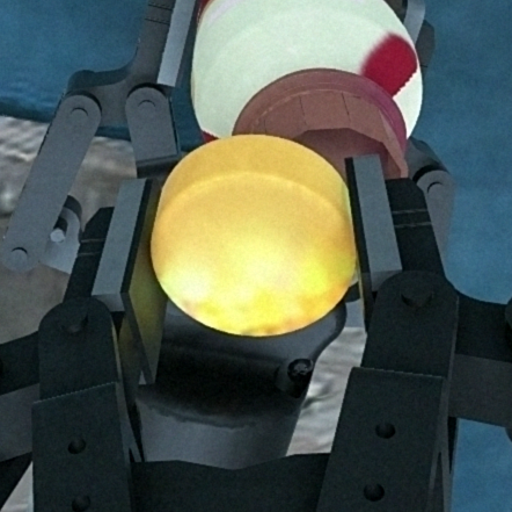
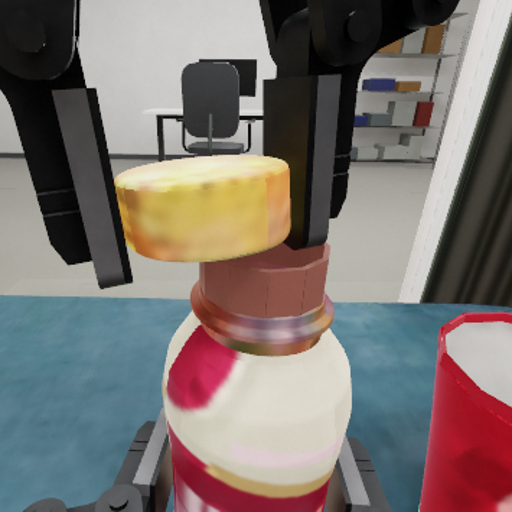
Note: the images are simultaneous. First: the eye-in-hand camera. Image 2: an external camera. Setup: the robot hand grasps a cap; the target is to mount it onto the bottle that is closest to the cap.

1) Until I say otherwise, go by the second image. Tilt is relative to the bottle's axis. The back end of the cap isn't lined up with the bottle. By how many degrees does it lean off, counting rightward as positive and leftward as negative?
-4°
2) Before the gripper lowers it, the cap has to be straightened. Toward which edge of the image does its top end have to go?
Right
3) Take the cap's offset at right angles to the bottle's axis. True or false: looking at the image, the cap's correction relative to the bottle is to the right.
True
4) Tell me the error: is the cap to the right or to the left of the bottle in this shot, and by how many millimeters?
To the left, 13.9 millimeters
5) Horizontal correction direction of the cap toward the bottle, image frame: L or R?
R
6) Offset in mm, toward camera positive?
4.8 mm
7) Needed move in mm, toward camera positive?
-4.8 mm
